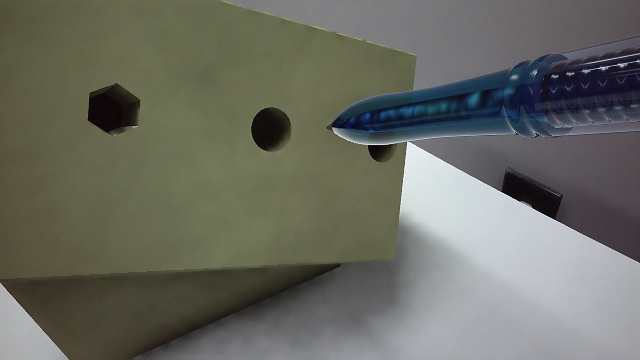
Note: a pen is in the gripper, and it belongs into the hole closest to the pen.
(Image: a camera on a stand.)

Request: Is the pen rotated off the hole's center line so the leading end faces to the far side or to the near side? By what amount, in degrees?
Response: Far side, 1.0 deg

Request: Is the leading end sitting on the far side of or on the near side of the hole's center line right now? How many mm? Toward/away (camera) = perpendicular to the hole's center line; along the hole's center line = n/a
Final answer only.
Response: Far side, 1.5 mm

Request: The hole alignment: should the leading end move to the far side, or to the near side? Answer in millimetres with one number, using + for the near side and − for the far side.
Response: 1.5

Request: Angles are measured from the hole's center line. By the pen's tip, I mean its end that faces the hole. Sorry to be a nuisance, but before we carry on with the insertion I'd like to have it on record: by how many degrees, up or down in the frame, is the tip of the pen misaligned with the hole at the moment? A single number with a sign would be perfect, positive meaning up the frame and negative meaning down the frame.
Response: -3.9°

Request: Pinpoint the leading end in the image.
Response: (327, 127)

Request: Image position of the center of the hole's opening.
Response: (272, 129)

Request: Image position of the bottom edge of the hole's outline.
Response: (272, 151)

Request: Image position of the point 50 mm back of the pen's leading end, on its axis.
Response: (515, 101)

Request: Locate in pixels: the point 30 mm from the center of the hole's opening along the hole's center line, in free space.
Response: (327, 129)

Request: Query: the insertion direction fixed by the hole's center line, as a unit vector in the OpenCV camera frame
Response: [-0.52, -0.10, 0.85]

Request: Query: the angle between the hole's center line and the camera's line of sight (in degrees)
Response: 25.0 deg

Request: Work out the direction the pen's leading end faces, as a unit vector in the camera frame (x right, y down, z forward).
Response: [-0.50, -0.03, 0.86]

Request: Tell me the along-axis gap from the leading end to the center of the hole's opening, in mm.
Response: 27.3 mm

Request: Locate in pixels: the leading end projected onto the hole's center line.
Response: (321, 129)

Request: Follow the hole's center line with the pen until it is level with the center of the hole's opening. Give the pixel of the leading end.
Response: (276, 128)
